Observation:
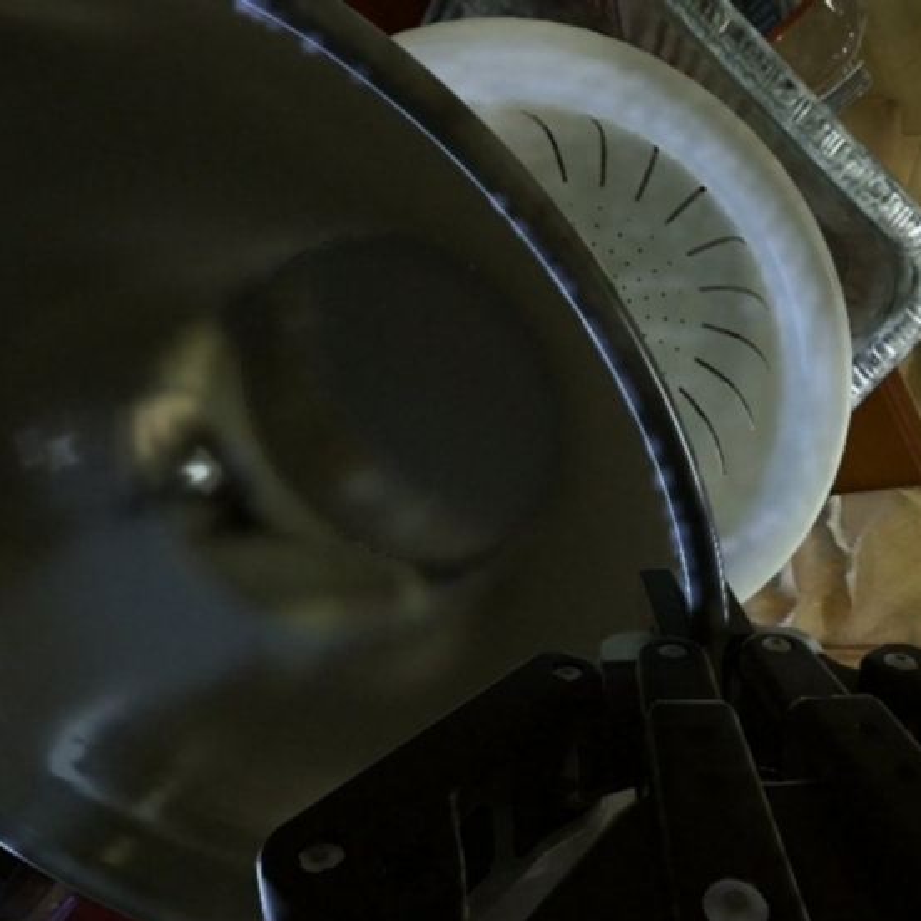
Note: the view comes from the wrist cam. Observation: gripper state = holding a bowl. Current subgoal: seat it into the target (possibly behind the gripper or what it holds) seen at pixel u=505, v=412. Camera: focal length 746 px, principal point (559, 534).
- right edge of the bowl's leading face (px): (566, 430)
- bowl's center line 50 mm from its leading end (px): (330, 464)
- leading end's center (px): (395, 414)

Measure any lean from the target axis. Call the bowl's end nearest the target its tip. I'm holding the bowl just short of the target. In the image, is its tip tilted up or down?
Down
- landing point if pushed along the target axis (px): (426, 385)

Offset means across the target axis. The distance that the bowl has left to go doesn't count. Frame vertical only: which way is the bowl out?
Toward the top

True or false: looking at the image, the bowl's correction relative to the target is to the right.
True
